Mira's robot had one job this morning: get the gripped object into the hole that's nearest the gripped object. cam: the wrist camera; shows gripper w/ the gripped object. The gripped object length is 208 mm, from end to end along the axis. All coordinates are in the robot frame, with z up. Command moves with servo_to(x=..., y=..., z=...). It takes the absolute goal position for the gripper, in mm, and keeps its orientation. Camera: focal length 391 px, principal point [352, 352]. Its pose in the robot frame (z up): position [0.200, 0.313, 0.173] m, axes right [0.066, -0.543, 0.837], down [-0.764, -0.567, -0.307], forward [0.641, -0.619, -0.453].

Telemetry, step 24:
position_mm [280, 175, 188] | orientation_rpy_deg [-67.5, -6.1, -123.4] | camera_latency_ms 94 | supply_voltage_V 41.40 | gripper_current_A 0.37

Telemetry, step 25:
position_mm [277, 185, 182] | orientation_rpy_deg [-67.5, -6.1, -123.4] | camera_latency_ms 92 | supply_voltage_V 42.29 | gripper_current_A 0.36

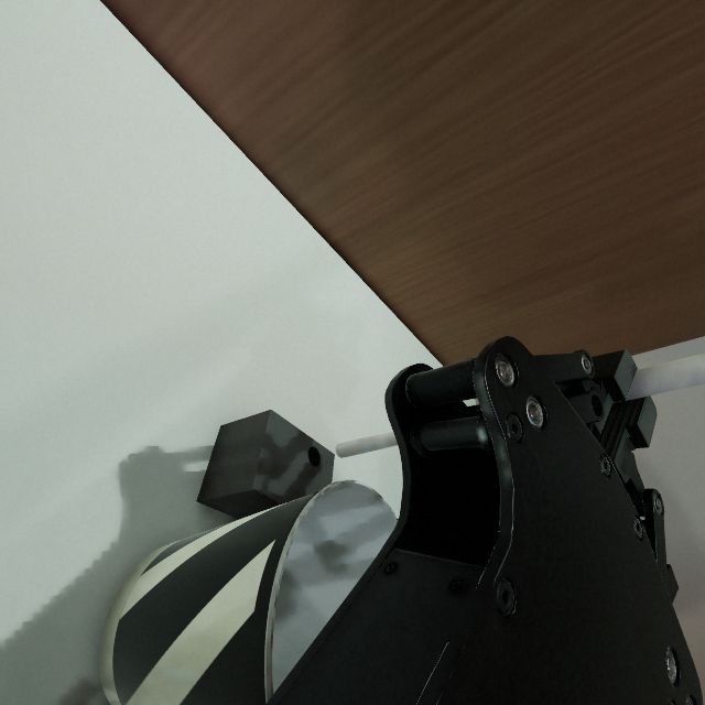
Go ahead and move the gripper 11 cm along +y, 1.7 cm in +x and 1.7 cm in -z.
servo_to(x=294, y=295, z=165)
